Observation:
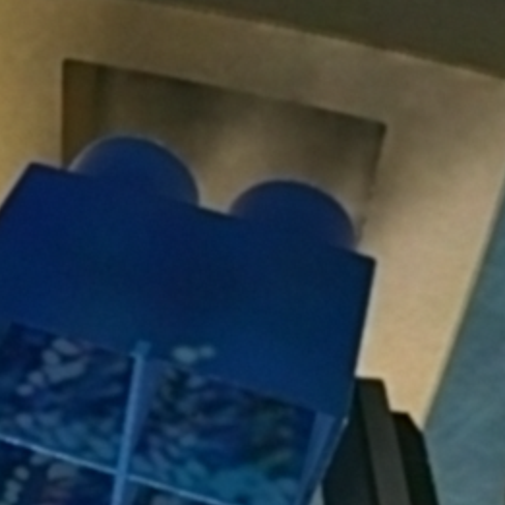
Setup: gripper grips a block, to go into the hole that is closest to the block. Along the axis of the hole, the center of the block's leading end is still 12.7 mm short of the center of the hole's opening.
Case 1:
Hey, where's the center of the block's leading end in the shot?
(202, 266)

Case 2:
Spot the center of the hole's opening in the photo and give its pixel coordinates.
(206, 221)

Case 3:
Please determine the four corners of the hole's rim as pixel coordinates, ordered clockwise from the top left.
(61, 57), (388, 123), (329, 368), (60, 303)

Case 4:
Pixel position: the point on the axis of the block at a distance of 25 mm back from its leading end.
(170, 346)

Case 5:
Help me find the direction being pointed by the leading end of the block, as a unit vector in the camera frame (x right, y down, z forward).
[0.27, -0.71, 0.65]

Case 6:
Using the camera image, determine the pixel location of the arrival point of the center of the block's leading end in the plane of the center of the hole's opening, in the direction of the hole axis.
(216, 232)

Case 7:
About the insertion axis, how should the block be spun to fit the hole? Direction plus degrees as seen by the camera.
CCW 4°

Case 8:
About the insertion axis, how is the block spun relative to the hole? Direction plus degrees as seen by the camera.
CW 4°

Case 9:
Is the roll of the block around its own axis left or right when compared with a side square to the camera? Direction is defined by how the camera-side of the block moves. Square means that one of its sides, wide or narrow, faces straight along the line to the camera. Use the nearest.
left

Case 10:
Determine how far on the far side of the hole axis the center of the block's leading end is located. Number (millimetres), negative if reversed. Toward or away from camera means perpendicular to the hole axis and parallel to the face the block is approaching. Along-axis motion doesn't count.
1.6

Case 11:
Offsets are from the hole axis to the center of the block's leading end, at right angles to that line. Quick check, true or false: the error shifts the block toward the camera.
False

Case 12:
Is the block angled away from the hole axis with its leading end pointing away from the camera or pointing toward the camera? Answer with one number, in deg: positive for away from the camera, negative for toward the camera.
-1

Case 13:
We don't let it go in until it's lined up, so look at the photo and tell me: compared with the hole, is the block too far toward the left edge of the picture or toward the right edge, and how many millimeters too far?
Toward the right edge, 3.0 mm
